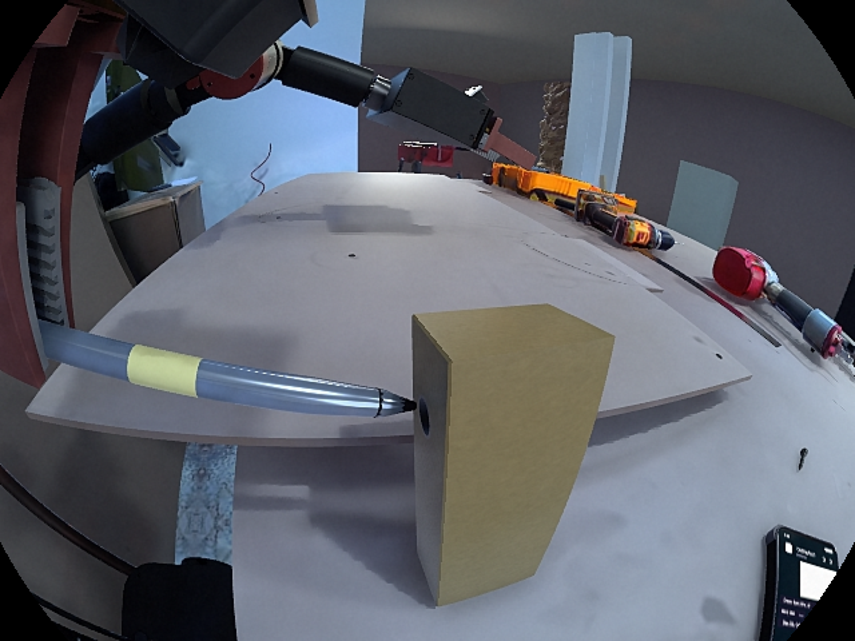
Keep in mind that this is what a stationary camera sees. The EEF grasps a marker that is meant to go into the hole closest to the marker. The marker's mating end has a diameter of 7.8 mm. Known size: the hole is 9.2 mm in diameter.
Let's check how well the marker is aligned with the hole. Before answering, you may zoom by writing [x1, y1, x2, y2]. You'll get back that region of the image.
[290, 330, 440, 480]
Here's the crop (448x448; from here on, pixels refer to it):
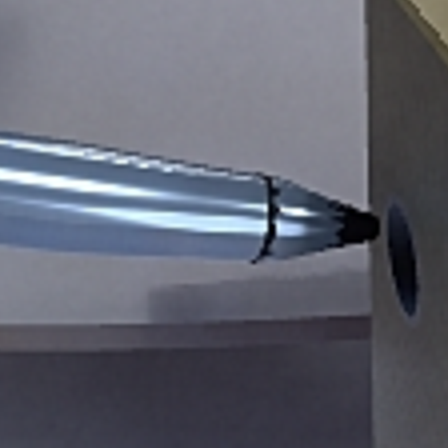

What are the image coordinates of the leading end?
(375, 227)

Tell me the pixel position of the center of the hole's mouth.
(401, 259)

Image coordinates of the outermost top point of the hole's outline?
(393, 202)

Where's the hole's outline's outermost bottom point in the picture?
(411, 316)

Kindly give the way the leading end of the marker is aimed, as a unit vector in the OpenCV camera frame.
[0.90, 0.17, 0.40]

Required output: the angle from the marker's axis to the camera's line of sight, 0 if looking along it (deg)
67°

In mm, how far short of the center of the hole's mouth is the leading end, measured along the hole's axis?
1.3 mm

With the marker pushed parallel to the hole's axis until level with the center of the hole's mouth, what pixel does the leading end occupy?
(390, 225)

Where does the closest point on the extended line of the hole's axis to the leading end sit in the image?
(386, 262)

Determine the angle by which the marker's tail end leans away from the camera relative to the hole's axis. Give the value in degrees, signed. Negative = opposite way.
-13

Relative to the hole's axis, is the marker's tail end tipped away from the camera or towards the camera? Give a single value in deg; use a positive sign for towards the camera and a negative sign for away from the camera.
13

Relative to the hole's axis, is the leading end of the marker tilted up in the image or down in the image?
Down

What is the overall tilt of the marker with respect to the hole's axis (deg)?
17°
